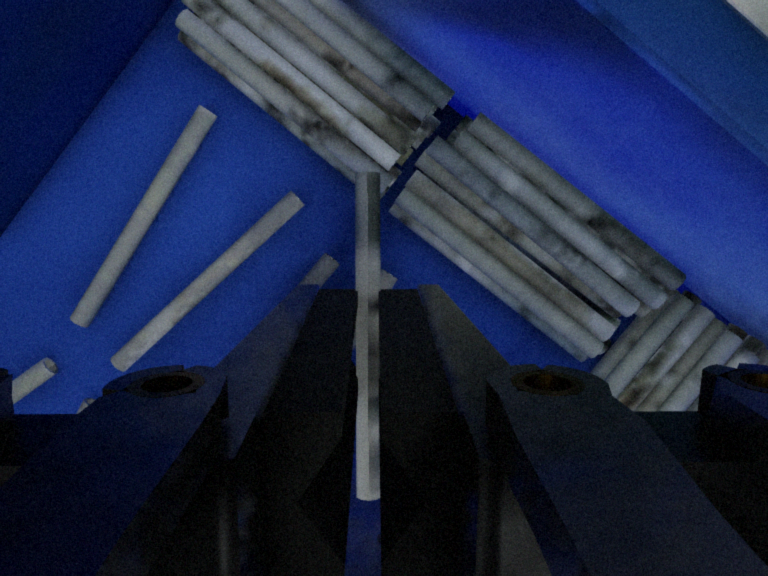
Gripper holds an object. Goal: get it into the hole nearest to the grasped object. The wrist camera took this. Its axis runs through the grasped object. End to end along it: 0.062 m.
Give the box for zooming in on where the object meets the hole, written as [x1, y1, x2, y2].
[230, 310, 490, 570]
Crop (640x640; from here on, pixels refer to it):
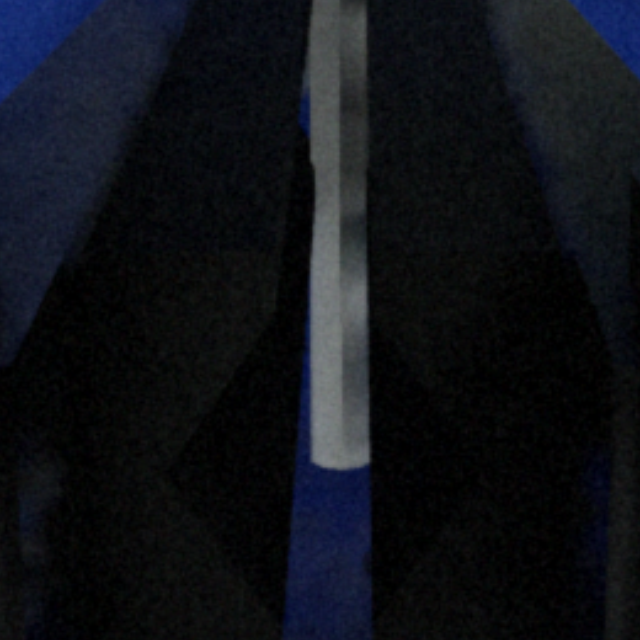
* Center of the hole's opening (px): (409, 560)
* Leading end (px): (342, 457)
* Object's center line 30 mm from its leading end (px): (339, 76)
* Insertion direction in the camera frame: [0.03, 1.00, 0.09]
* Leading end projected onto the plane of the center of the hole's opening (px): (344, 536)
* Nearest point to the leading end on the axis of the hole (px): (406, 479)
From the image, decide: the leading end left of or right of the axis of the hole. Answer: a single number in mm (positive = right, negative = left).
-4.9
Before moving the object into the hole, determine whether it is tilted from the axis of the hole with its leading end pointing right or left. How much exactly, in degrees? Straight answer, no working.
Left, 1.5°
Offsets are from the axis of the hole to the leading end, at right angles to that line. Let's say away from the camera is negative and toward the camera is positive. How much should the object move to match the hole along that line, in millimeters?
+4.4 mm
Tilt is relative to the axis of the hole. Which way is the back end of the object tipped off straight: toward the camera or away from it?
The back end is tipped away from the camera.
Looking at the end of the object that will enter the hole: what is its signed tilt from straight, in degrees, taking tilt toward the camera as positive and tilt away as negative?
3.5°
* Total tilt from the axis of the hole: 3.8°
